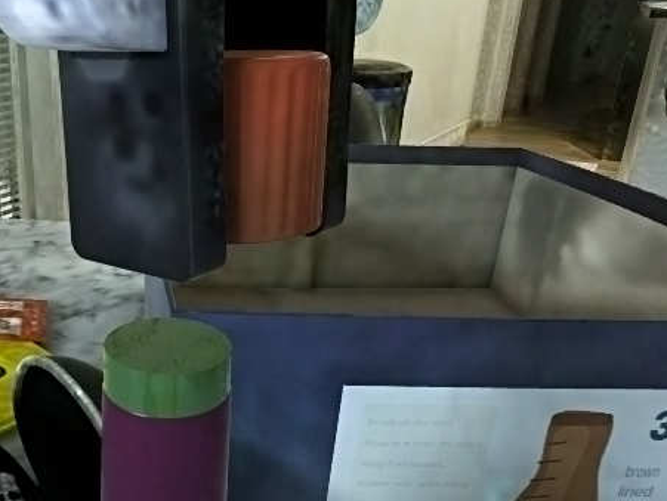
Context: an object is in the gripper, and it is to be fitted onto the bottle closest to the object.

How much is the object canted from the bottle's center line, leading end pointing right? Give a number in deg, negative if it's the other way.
+2

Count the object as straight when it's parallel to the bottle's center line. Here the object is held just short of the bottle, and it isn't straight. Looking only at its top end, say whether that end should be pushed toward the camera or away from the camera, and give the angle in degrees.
Toward the camera, 3°

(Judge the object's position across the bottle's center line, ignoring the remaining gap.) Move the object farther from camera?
Yes

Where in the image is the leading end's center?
(231, 221)

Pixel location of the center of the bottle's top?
(167, 343)

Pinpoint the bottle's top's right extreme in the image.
(232, 346)

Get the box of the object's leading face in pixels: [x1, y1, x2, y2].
[145, 202, 320, 245]

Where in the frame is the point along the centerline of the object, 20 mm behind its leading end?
(234, 68)

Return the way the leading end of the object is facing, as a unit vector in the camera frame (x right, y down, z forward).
[0.02, 0.94, 0.35]

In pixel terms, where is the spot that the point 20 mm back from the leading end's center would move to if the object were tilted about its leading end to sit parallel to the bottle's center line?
(239, 69)

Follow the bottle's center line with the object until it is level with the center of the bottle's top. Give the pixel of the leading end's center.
(223, 371)

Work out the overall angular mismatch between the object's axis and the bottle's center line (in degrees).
3 deg
